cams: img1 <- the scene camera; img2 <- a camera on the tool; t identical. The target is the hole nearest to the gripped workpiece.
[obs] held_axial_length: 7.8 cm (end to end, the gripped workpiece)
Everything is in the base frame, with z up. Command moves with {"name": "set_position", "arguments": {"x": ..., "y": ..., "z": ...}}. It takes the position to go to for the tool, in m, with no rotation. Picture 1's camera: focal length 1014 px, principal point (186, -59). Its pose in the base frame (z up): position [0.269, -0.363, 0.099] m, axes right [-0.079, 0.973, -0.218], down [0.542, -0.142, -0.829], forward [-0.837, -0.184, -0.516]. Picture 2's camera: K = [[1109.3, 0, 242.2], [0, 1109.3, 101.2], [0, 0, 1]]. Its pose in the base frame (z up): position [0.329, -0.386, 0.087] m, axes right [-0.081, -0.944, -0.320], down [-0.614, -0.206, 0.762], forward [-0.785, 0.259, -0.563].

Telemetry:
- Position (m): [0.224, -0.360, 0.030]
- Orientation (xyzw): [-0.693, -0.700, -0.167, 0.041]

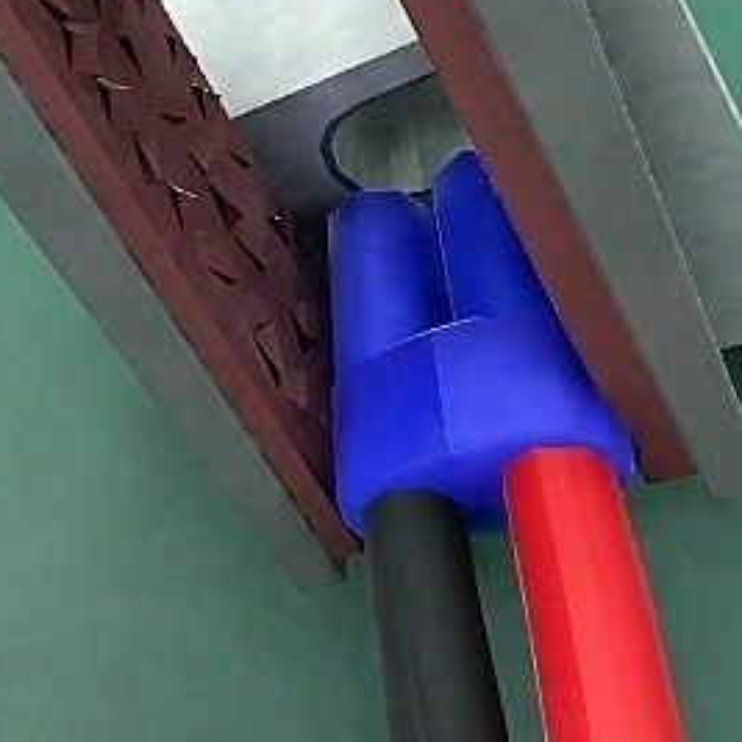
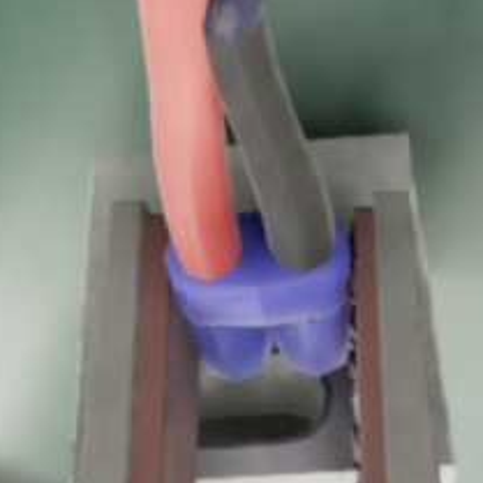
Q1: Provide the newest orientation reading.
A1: [-0.693, -0.700, -0.167, 0.041]
